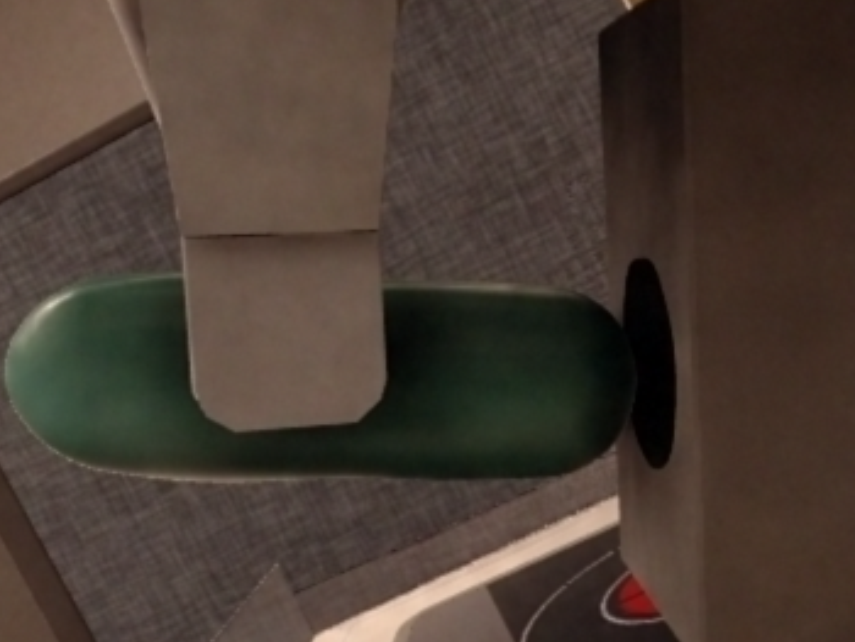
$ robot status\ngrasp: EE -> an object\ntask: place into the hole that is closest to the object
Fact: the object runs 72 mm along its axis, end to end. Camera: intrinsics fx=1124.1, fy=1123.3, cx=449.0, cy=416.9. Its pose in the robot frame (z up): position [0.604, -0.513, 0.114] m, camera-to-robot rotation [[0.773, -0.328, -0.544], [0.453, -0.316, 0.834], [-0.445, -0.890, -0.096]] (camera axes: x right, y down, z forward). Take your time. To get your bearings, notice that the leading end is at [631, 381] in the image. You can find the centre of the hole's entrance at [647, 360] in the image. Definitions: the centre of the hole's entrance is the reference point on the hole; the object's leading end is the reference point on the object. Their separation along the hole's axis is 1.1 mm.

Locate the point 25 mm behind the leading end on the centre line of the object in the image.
[427, 378]
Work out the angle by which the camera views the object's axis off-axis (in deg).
71
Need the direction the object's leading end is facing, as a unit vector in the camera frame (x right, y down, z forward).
[0.99, 0.01, 0.16]
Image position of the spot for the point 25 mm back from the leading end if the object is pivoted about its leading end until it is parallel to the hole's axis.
[426, 398]
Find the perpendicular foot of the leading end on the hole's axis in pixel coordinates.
[637, 361]
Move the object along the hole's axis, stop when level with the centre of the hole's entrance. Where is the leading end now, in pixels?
[640, 380]
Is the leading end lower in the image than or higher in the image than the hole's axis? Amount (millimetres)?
2.4 mm lower
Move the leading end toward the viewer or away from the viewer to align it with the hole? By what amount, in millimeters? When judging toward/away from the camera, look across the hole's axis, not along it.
4.3 mm toward
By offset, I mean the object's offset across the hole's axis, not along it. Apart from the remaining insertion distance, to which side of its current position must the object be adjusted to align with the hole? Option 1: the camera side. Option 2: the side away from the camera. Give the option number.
1
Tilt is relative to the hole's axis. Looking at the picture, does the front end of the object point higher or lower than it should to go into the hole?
lower
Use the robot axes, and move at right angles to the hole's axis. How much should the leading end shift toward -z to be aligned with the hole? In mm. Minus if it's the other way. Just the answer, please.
-2.4
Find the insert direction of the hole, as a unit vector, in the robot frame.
[0.77, 0.52, -0.37]
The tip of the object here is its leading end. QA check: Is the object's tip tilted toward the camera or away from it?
The tip is tilted 6° away from the camera.
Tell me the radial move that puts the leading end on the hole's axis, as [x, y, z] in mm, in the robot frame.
[3.1, -2.9, 2.4]
